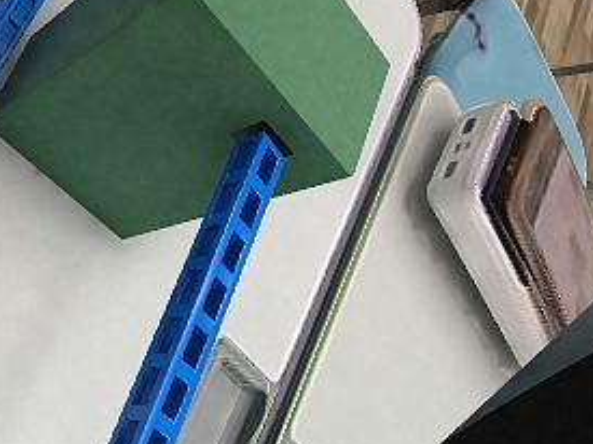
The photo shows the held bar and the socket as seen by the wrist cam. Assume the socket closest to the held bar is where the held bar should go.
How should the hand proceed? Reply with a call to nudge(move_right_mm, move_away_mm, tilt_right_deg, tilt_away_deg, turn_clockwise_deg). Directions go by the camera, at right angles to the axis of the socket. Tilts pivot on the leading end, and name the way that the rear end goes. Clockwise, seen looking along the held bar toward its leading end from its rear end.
nudge(-0.3, 2.7, 1, 0, -6)
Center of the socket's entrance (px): (261, 144)
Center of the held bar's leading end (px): (261, 149)
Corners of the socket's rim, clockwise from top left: (229, 133), (264, 119), (294, 154), (259, 166)
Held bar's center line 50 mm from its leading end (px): (184, 337)
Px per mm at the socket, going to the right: 4.4
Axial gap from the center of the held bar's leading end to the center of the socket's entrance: 3.7 mm
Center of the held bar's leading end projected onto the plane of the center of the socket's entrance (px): (265, 136)
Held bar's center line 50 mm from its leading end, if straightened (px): (187, 338)
